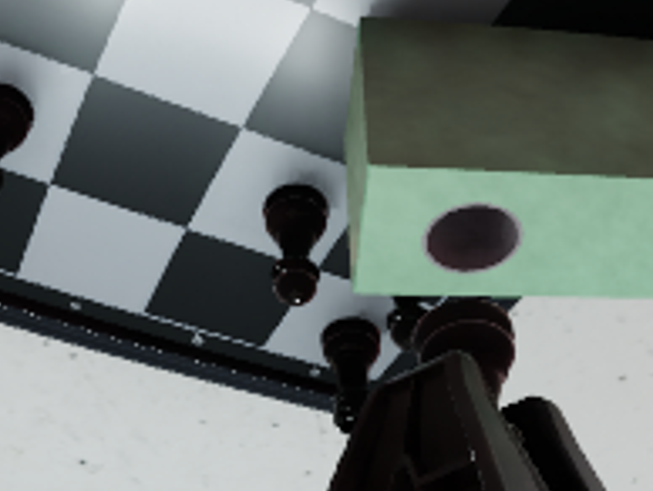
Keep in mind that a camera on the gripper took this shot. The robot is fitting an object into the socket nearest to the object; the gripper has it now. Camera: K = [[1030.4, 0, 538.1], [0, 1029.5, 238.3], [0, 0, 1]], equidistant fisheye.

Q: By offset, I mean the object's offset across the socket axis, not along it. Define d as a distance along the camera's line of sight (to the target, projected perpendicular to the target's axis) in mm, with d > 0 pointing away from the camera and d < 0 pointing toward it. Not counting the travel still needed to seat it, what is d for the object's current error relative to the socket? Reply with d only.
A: -9.6

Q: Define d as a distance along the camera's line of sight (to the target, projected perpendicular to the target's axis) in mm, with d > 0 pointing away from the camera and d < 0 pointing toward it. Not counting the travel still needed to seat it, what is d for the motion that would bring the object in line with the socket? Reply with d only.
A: 9.6

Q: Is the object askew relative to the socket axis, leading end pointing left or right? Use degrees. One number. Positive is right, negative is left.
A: -1

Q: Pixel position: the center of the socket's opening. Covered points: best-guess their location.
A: (472, 239)

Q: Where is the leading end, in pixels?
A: (462, 330)

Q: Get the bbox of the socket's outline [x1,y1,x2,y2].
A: [426, 205, 518, 271]

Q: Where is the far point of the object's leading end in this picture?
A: (467, 361)

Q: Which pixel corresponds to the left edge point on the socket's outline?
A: (426, 246)

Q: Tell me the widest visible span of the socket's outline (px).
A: 93

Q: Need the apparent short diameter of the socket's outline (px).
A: 64

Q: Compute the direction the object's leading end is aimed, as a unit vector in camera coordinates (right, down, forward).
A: [-0.19, -0.69, 0.70]

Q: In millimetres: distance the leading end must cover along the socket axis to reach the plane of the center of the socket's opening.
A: 24.0 mm

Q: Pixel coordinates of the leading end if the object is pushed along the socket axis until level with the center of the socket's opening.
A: (442, 194)

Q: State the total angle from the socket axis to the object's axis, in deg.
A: 2
